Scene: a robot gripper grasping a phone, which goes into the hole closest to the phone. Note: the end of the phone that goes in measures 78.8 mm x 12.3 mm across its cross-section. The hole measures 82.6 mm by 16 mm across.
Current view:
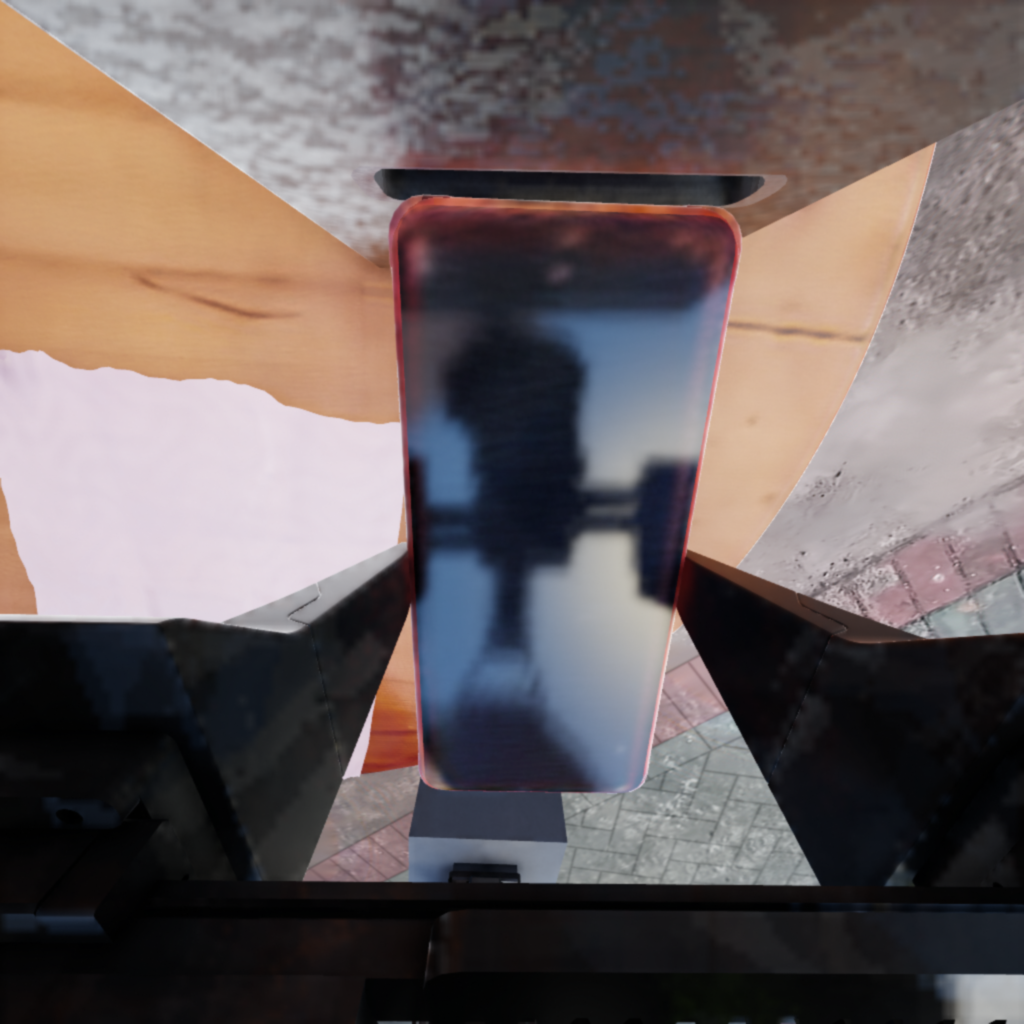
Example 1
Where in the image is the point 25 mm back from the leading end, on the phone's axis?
(559,330)

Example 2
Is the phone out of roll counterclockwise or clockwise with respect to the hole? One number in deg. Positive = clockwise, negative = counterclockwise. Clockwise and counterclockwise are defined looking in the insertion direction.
-1

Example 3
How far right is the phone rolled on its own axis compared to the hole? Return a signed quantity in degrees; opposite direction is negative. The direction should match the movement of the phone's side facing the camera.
-1

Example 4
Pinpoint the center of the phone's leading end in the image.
(567,206)

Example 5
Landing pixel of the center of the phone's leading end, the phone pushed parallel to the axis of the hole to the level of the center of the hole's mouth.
(568,189)

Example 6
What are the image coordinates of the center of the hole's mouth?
(568,189)

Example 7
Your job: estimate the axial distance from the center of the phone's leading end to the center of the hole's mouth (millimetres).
3.0

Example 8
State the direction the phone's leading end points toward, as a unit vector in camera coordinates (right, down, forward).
[0.03, -0.96, -0.29]

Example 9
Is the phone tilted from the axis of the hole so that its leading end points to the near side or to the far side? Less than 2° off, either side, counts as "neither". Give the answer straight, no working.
far side

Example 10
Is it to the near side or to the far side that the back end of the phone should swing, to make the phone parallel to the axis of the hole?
far side
